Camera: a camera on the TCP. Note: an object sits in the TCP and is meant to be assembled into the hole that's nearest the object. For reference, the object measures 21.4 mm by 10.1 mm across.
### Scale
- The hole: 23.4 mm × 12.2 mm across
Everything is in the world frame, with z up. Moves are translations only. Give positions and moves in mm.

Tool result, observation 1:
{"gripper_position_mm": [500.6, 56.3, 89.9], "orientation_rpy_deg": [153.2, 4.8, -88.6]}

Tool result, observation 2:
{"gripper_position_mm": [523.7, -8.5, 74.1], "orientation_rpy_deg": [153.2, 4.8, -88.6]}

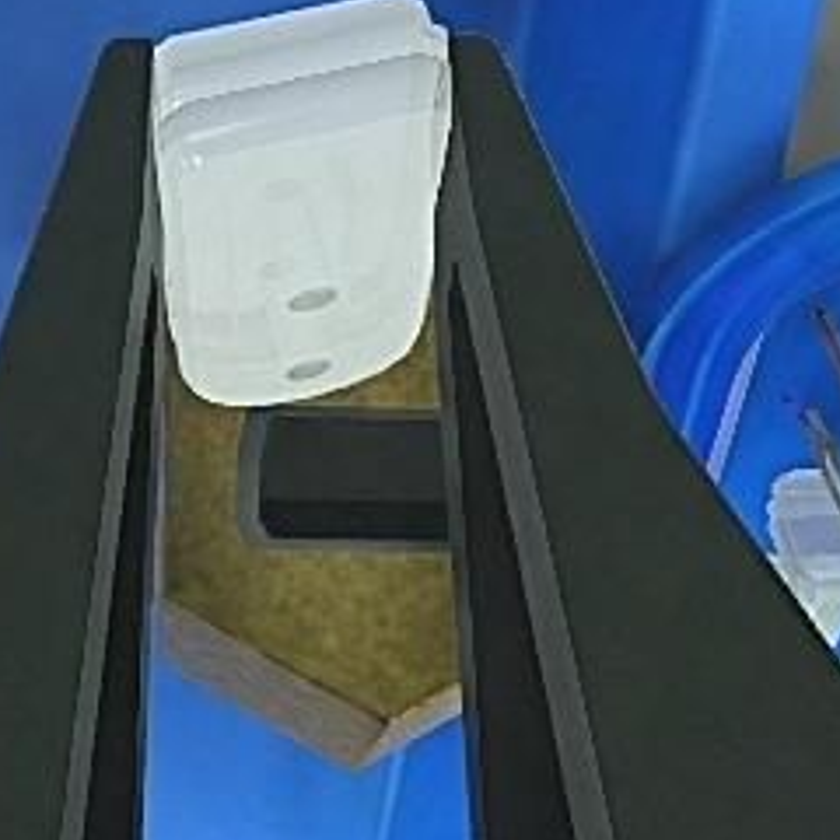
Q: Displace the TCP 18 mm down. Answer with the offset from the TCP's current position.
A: [0.0, 0.0, -18.0]
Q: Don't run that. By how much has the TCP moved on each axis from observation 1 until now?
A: [23.1, -64.8, -15.8]
